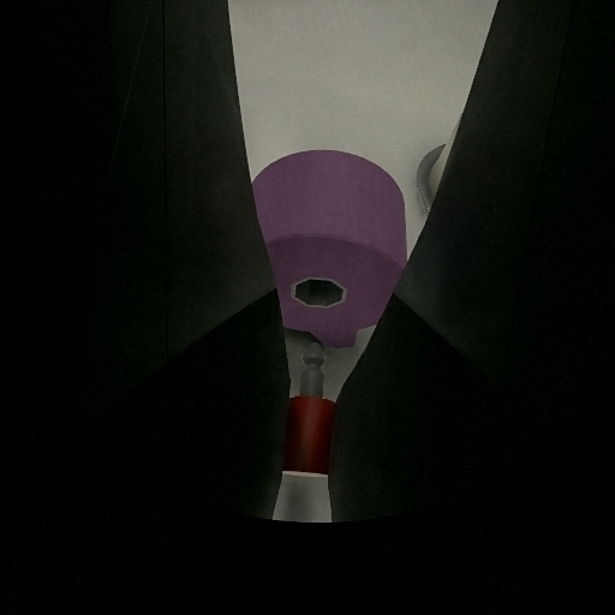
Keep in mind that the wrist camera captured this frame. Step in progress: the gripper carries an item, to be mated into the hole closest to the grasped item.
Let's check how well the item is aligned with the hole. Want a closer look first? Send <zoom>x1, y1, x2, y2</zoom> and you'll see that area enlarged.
<zoom>170, 250, 450, 530</zoom>
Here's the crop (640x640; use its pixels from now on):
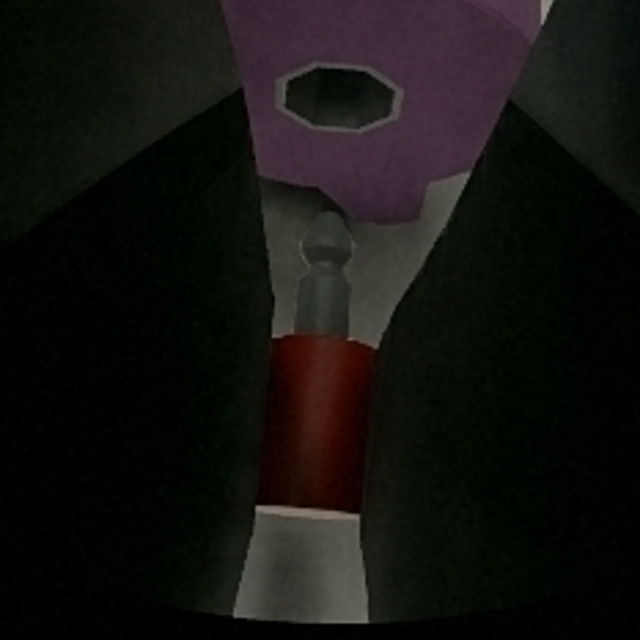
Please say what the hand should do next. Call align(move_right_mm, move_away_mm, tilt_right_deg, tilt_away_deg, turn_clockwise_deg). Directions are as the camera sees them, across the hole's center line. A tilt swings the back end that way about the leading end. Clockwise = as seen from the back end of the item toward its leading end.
align(0.0, -4.3, 0, -5, 0)
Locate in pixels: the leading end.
[330, 213]
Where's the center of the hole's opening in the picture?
[338, 99]
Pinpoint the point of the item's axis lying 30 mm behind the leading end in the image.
[307, 497]
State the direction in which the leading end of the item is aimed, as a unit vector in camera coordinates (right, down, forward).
[0.08, -0.90, 0.43]
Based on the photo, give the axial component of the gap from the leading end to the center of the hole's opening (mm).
12.5 mm
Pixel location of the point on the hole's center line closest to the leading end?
[331, 196]
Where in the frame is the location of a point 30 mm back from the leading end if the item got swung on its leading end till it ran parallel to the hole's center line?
[308, 493]
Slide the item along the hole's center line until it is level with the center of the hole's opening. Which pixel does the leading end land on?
[337, 118]
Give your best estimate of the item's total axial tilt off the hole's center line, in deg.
5°
